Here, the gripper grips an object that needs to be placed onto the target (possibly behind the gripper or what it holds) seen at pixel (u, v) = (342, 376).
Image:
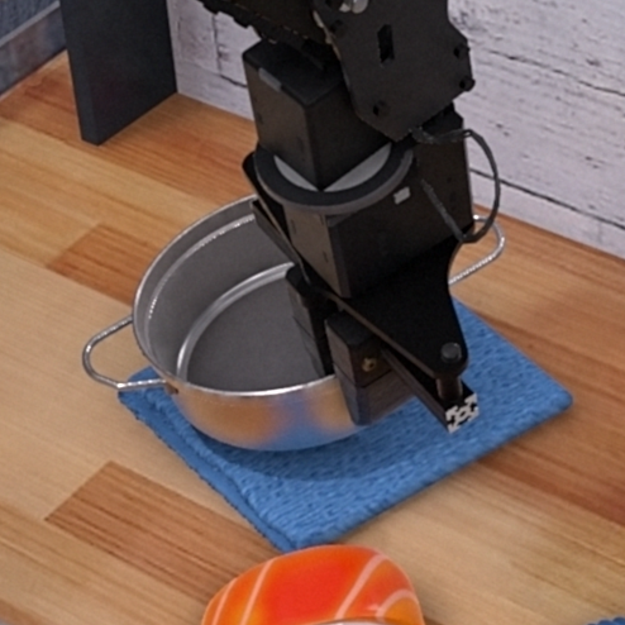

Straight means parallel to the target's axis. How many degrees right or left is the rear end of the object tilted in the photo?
9.7° left.
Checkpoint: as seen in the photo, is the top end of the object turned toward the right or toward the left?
left
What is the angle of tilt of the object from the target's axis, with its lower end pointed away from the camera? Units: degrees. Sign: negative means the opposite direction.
2.8
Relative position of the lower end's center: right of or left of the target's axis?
Left
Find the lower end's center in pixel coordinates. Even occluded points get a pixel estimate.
(307, 353)
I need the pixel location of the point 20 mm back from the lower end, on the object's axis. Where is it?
(293, 309)
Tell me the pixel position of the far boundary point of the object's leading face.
(300, 267)
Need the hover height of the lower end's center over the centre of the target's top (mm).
11
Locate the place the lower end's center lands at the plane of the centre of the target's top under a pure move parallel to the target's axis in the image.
(309, 378)
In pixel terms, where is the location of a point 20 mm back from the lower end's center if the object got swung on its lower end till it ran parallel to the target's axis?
(303, 305)
